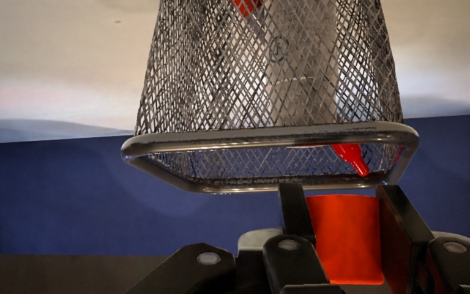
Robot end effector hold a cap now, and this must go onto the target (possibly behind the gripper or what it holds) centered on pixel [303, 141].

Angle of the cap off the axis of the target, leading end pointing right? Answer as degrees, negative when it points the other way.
1
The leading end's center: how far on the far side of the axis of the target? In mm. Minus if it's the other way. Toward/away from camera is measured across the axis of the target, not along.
-17
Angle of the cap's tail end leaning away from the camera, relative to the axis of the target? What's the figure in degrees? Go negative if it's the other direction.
-2
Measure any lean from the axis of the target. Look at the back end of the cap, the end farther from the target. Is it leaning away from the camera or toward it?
Toward it
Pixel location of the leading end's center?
(335, 201)
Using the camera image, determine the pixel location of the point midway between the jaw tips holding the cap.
(335, 214)
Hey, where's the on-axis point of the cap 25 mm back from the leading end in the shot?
(338, 283)
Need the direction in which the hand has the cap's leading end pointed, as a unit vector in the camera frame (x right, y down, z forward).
[0.01, -0.97, 0.24]
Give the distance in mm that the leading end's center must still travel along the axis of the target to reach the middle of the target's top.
23 mm
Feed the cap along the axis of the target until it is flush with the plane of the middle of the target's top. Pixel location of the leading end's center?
(332, 128)
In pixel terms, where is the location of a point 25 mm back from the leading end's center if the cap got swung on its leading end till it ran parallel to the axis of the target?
(339, 283)
